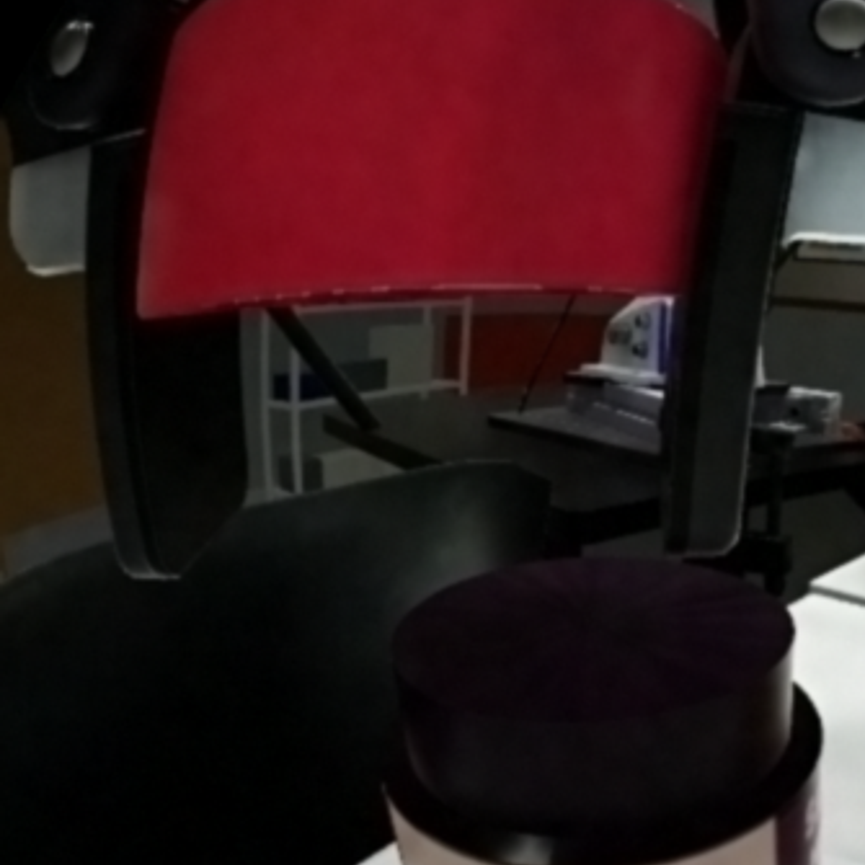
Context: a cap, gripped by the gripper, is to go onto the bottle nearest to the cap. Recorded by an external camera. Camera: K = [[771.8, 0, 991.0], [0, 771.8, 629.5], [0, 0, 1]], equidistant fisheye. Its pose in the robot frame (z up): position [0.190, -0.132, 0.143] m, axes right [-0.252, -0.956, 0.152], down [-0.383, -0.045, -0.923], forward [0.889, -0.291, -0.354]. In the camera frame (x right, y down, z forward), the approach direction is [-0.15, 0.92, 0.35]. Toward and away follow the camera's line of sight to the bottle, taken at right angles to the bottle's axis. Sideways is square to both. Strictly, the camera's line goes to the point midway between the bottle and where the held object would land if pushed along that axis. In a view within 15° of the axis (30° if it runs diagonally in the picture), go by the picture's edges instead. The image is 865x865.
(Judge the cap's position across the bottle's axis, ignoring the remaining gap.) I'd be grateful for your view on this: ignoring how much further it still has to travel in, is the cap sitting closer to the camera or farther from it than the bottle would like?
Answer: closer
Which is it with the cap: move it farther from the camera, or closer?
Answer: Move it farther from the camera, 2 mm.
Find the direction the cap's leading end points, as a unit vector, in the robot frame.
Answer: [0.01, 0.00, -1.00]
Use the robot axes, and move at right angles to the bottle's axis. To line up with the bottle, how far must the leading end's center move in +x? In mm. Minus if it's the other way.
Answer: 8
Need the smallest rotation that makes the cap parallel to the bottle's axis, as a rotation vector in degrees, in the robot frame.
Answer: [0, 0, 0]
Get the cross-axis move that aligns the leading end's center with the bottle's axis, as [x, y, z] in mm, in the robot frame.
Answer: [7.8, -15.6, 0.0]
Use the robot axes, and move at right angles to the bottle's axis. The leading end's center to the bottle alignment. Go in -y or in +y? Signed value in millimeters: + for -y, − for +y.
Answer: 16
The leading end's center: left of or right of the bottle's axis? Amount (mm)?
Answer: Left, 17 mm
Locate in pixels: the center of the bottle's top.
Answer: (592, 619)
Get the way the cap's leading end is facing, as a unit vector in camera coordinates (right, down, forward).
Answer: [-0.16, 0.92, 0.36]
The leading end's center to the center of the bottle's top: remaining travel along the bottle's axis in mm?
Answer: 32 mm
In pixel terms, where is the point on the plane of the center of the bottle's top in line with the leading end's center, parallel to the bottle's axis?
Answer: (424, 643)
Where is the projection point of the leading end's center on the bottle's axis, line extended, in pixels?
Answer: (601, 294)
